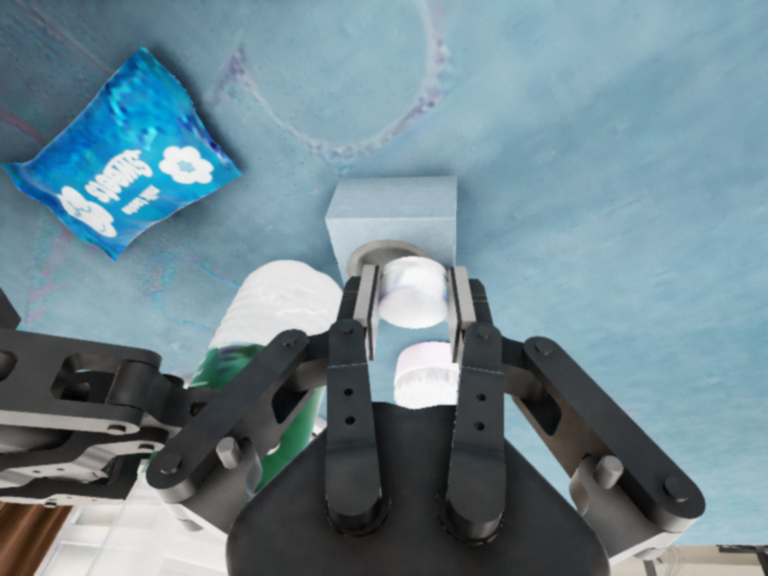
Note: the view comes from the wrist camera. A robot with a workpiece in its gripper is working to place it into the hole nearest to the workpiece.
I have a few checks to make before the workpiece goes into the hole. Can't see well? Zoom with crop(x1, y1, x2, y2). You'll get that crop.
crop(310, 160, 500, 350)
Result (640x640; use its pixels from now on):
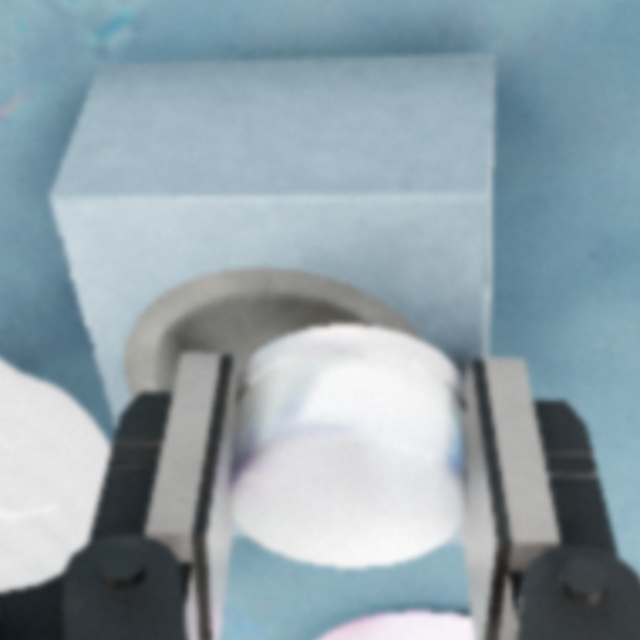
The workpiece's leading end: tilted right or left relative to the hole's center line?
Left
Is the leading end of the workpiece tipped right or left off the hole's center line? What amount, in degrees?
Left, 4°
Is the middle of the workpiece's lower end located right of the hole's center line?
Yes
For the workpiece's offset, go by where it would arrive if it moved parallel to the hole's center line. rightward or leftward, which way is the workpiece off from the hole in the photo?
rightward
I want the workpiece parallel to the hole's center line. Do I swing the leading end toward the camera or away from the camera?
Away
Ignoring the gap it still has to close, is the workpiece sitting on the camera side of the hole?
Yes
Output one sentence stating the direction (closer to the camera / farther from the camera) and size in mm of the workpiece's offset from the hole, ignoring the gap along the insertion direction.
The workpiece is 4.5 mm closer to the camera.
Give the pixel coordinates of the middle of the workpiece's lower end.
[350, 391]
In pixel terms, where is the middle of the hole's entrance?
[280, 385]
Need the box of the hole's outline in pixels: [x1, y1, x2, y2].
[153, 291, 410, 468]
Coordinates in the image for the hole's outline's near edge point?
[291, 290]
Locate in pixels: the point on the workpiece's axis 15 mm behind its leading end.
[347, 484]
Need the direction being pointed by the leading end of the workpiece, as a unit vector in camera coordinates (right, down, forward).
[0.07, -0.80, 0.60]
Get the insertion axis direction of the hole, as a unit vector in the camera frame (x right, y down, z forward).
[0.14, -0.74, 0.66]
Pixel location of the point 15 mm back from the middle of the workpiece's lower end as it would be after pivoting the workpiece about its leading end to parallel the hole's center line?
[339, 478]
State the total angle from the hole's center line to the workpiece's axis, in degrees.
6°
